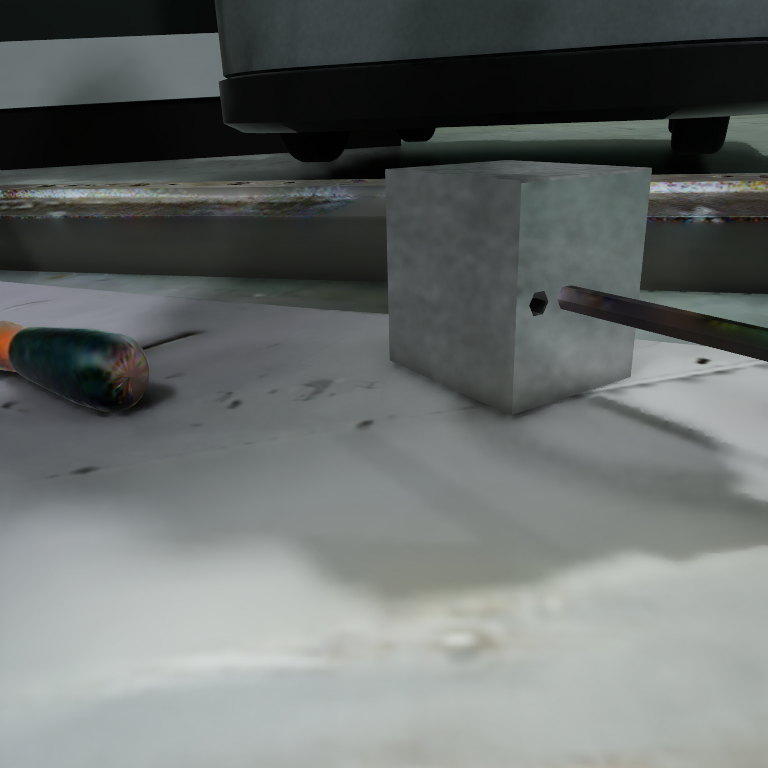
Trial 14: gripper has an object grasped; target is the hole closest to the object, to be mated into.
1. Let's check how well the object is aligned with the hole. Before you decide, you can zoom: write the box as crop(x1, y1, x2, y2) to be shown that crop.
crop(500, 160, 720, 380)
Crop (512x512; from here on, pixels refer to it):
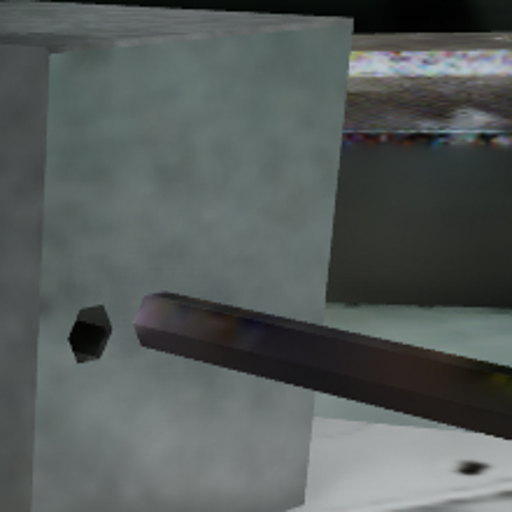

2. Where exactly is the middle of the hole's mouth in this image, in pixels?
[90, 334]

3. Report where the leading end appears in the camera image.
[152, 318]

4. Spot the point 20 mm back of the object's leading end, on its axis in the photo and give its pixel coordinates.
[332, 361]

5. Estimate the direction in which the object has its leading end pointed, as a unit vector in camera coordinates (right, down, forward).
[-0.56, -0.27, 0.78]

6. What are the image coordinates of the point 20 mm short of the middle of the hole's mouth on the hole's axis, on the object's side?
[252, 377]

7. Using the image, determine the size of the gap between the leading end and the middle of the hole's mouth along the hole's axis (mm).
8.3

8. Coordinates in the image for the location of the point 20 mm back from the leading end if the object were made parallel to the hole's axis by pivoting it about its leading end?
[331, 362]

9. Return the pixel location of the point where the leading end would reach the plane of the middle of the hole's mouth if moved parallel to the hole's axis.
[88, 302]

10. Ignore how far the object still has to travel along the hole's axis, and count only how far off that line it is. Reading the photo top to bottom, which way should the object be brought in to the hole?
Toward the bottom

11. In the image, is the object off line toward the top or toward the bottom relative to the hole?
Toward the top

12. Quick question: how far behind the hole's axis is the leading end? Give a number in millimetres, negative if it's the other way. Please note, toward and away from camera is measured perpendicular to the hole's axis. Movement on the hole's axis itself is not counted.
-1.6

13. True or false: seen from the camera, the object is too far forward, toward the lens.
True

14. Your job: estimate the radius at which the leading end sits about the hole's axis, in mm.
3.3
